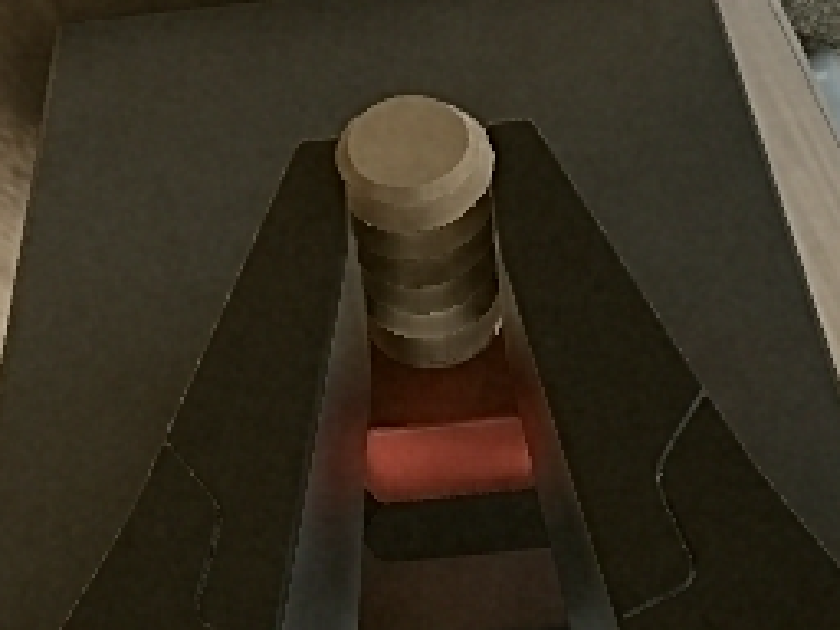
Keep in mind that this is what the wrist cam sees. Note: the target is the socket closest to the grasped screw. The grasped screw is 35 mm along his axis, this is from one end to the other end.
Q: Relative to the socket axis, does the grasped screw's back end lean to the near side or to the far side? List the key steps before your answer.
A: If it were straight, the grasped screw would be seen about 44° from end-on
It's seen about 34° from end-on
Its back end leans 44 - 34 = 10° to the near side, so its leading end points to the far side
=> near side
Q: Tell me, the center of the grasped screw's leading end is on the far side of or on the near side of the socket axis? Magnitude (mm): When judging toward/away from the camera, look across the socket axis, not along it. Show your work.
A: Leading end at x=445, y=386, socket at x=458, y=439
Gap along the axis ≈ 4.5 mm
Pushed straight in, it lands at x=449, y=420
Its miss has a component of 19.8 px to the far side
Scale that way ≈ 7.89 px/mm
Offset = 19.8 / 7.89 = 2.5 mm
=> far side, 2.5 mm
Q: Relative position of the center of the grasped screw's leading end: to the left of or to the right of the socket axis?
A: left
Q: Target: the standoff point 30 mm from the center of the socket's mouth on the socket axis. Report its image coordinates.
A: x=429, y=193
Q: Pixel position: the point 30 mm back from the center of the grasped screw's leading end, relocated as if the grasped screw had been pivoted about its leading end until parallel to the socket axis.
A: x=414, y=133
